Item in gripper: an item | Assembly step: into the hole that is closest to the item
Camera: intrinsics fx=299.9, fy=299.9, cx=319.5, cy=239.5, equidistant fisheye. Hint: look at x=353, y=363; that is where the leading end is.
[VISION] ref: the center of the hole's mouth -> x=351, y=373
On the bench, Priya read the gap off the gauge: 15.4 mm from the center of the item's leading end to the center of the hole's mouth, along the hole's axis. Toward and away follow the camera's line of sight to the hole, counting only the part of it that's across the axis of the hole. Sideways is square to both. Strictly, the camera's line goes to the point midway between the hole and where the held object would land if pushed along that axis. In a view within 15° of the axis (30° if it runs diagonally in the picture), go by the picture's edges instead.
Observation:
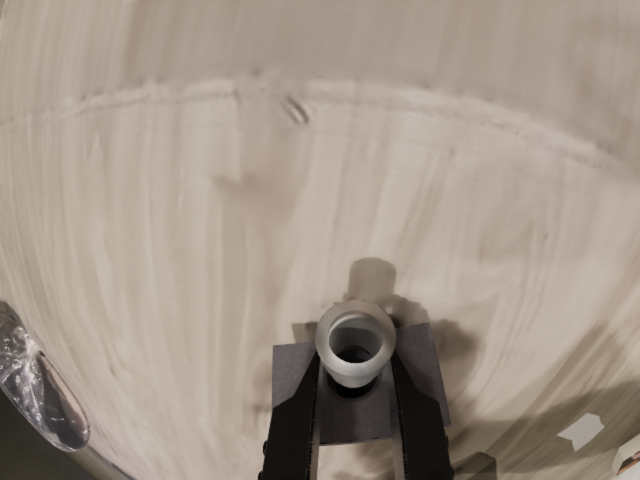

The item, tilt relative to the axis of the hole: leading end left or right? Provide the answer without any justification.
left

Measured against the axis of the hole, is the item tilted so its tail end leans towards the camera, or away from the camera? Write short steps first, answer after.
Leading end at x=353, y=363
30 mm back along its center line: x=355, y=346
If it were straight, that would be at x=341, y=337
The difference has a component of 12.7 px towards the camera
At about 2.86 px/mm, that's 12.7 / 2.86 = 4.4 mm
Its tail end leans asin(4.4 / 30) = 8° that way, so its leading end points away from the camera
=> towards

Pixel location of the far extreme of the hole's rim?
x=341, y=351

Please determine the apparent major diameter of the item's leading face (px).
50 px

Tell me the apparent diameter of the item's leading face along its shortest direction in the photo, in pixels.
48 px

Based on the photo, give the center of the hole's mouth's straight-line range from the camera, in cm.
14.1 cm

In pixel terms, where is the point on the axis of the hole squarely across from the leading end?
x=346, y=364

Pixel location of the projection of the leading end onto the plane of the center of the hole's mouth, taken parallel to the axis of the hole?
x=357, y=372
